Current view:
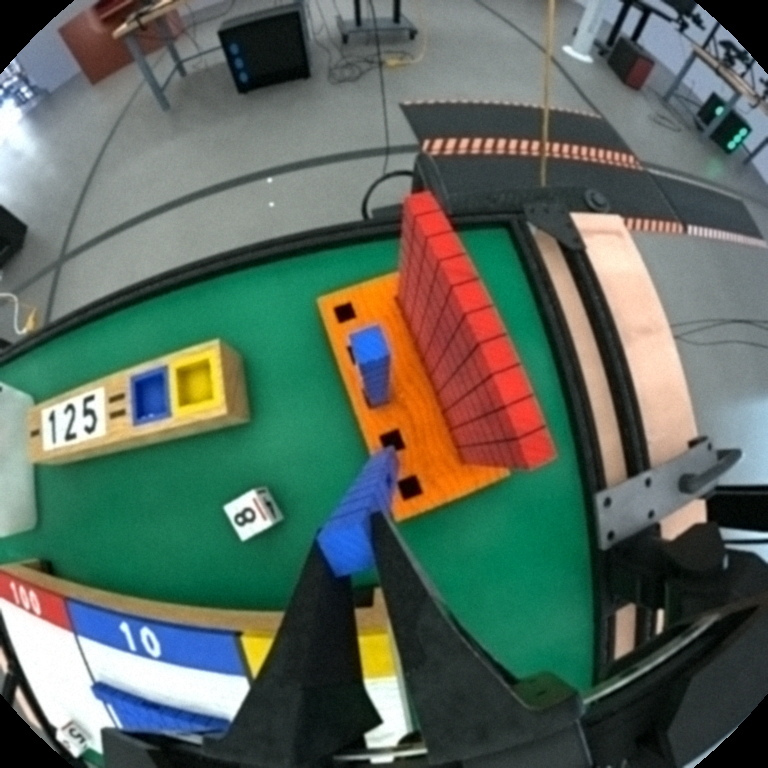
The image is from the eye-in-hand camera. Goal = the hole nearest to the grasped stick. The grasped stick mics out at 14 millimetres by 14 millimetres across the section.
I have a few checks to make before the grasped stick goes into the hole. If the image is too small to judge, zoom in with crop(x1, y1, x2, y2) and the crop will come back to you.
crop(330, 400, 430, 500)
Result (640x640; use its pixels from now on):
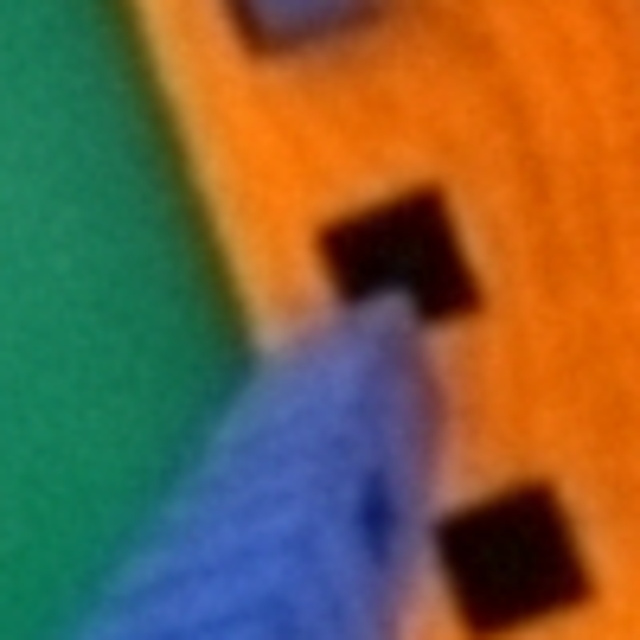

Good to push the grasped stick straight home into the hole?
Not yet. Swing the grasped stick's tail end 5° right and 11° toward the top of the picture, pivoting on its lower end. Shift the grasped stick 4.1 mm right and 11.8 mm toward the top of the picture. Then push it straight in.
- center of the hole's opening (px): (401,267)
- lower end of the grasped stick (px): (366,372)
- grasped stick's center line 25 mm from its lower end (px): (345,423)
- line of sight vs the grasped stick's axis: 12°
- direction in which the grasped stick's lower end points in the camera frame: [0.09, 0.02, 1.00]

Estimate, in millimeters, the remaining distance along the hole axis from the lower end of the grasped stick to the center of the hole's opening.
Unclear when looking along the axis: roughly 8 to 33 mm. A look from the side would help.
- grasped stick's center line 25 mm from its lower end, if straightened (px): (368,374)
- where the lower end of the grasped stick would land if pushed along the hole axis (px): (365,370)
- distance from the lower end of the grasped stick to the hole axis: 12.4 mm
